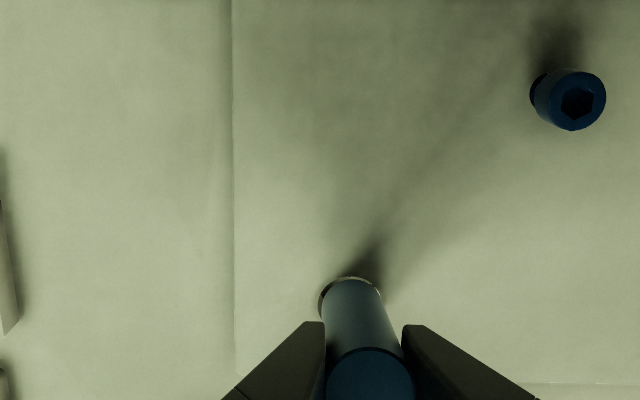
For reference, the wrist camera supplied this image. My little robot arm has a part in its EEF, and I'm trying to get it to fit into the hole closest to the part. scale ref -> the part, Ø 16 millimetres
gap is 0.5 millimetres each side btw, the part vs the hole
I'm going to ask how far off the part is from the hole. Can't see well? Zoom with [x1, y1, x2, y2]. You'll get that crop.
[220, 160, 460, 400]
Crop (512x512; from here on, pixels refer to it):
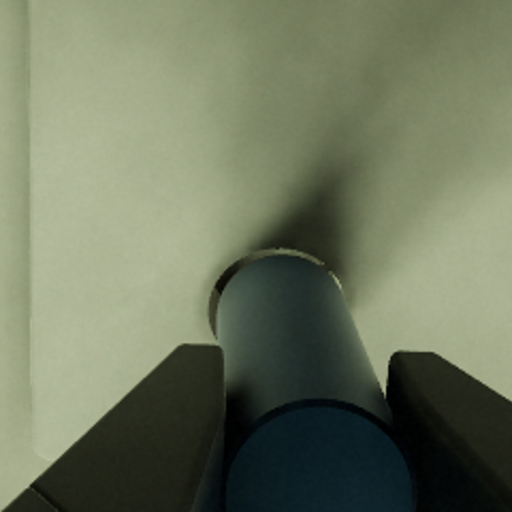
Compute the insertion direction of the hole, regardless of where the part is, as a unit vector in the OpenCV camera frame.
[-0.02, -0.33, 0.94]
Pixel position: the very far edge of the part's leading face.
[291, 380]
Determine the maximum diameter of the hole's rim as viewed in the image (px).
135 px
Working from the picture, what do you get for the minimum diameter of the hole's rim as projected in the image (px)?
119 px
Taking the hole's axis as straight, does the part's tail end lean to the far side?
No
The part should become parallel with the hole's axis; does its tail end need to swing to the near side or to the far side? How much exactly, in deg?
Far side, 14°
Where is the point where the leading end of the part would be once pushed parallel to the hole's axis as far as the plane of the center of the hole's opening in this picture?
[278, 296]
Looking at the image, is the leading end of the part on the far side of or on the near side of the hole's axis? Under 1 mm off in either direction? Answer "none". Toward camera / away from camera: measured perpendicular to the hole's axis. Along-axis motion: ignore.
Near side
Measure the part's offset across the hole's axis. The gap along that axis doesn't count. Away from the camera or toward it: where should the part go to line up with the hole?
Away from it
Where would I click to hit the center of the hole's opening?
[276, 310]
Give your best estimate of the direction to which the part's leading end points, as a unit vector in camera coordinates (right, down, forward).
[0.00, -0.09, 1.00]
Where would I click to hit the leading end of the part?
[281, 317]
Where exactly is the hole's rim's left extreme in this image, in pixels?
[209, 320]
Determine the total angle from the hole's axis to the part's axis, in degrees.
14°
